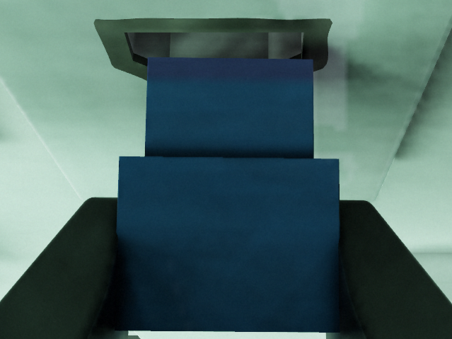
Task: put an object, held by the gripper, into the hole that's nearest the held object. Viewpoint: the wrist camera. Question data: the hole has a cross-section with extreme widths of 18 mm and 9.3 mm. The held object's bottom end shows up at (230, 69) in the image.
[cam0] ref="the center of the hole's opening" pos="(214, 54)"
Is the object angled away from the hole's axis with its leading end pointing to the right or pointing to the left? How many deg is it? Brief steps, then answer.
Leading end at (230, 69)
20 mm back along its center line: (228, 262)
If it were straight, that would be at (227, 256)
The difference has a component of 1.1 px to the right
At about 10.19 px/mm, that's 1.1 / 10.19 = 0.1 mm
Its back end leans asin(0.1 / 20) = 0° that way
Answer: 0°

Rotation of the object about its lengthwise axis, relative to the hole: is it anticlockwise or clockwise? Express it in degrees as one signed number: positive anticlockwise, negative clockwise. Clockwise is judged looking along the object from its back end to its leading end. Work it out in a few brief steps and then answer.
Across its leading end, its midline runs from (151, 68) to (309, 70)
Matched to the hole, that would run from (151, 68) to (309, 70)
So it's rolled about 0°
Answer: 0

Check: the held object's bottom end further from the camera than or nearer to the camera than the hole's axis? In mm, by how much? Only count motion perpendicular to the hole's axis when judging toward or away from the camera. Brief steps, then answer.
Leading end at (230, 69), hole at (214, 54)
Gap along the axis ≈ 2.7 mm
Pushed straight in, it lands at (231, 46)
Its miss has a component of 8.7 px nearer to the camera
Scale that way ≈ 4.38 px/mm
Offset = 8.7 / 4.38 = 2.0 mm
Answer: 2.0 mm nearer

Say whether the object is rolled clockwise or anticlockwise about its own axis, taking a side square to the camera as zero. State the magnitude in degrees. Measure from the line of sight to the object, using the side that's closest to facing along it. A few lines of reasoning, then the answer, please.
Across its leading end, its midline runs from (151, 68) to (309, 70)
Square to the camera, that would run from (151, 68) to (309, 70)
So it's rolled about 0°
Answer: 0°

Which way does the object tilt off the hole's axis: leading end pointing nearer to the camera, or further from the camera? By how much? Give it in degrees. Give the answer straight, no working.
10° nearer

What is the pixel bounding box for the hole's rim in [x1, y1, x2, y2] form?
[127, 32, 301, 74]

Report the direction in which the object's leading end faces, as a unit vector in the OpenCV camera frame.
[0.01, -0.98, 0.18]

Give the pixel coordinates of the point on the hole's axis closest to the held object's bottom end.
(214, 77)
